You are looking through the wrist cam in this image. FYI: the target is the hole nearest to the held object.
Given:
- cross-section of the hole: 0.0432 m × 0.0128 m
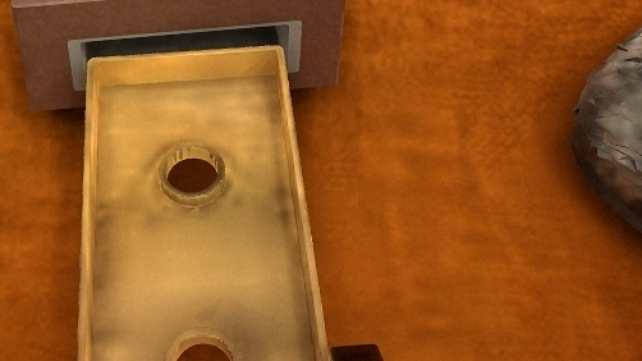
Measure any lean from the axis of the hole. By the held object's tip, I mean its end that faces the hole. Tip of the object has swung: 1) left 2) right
2
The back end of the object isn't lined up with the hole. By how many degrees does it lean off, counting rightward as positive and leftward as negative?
-4°
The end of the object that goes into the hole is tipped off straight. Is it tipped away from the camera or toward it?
toward
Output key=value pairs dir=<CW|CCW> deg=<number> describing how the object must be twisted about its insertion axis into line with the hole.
dir=CW deg=2
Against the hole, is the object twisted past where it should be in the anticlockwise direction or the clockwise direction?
anticlockwise
